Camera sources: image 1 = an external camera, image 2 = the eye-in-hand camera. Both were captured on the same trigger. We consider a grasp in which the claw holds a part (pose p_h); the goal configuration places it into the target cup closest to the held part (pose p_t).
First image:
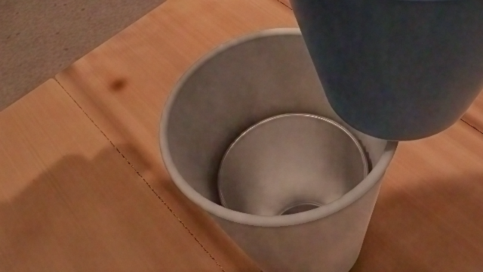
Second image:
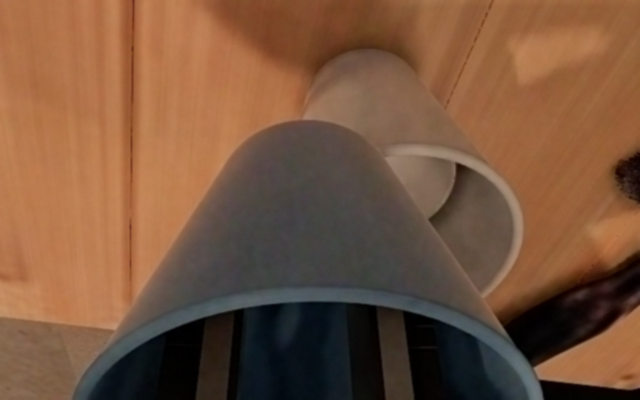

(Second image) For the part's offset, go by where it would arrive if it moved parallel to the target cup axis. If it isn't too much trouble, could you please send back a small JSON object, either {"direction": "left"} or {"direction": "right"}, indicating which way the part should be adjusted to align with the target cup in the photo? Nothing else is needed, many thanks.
{"direction": "right"}
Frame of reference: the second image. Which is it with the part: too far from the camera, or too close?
Too close to the camera, 37.7 mm.
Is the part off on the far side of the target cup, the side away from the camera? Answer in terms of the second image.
No
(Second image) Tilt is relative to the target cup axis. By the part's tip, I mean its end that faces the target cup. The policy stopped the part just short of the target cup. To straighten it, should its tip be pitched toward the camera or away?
Its tip should be pitched toward the camera.
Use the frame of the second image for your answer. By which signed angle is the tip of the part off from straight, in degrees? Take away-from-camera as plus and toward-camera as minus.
+4.1°
